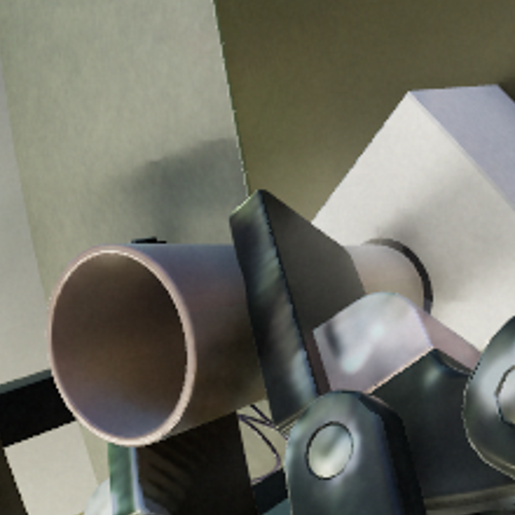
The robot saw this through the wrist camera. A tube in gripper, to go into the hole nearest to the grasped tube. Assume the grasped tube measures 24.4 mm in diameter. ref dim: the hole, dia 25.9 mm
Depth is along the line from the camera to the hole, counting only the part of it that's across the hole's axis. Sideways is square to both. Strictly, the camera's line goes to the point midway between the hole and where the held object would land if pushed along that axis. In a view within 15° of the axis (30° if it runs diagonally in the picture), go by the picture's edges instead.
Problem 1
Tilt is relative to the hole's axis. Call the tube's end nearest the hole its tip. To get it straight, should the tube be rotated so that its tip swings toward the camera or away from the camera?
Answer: Toward the camera
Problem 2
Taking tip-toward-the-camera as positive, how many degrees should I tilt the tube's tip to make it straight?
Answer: 20 degrees
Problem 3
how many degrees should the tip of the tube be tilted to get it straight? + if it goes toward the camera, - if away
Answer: +20°
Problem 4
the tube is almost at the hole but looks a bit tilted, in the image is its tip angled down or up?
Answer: its tip is angled down.
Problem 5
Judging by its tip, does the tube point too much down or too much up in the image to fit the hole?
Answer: down
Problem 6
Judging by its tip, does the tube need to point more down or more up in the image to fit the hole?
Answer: up
